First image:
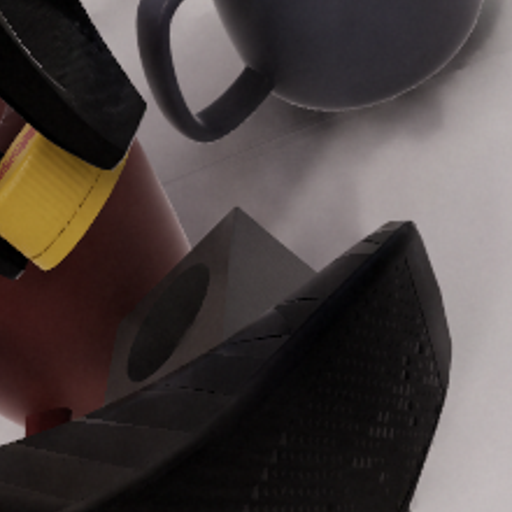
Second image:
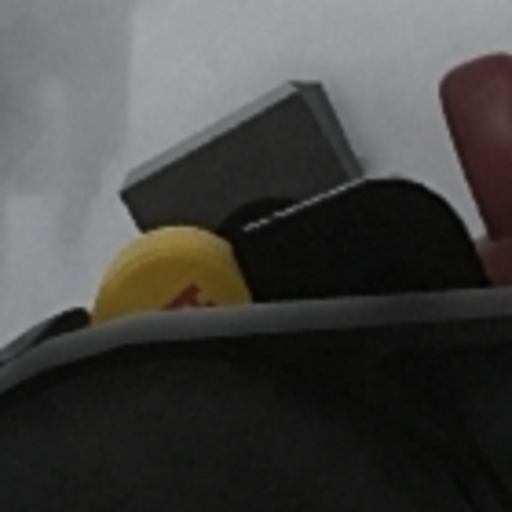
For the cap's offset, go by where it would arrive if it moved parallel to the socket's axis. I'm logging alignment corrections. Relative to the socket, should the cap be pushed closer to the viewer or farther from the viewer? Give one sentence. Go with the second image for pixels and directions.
It should be pushed farther from the viewer.
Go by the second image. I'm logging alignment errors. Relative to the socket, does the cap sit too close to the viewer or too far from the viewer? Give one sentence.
It sits too close to the viewer.
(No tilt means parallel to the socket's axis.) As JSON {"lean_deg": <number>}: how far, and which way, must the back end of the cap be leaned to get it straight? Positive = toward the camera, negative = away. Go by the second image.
{"lean_deg": -2}
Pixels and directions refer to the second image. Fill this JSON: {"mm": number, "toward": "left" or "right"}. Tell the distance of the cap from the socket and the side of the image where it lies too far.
{"mm": 21, "toward": "left"}
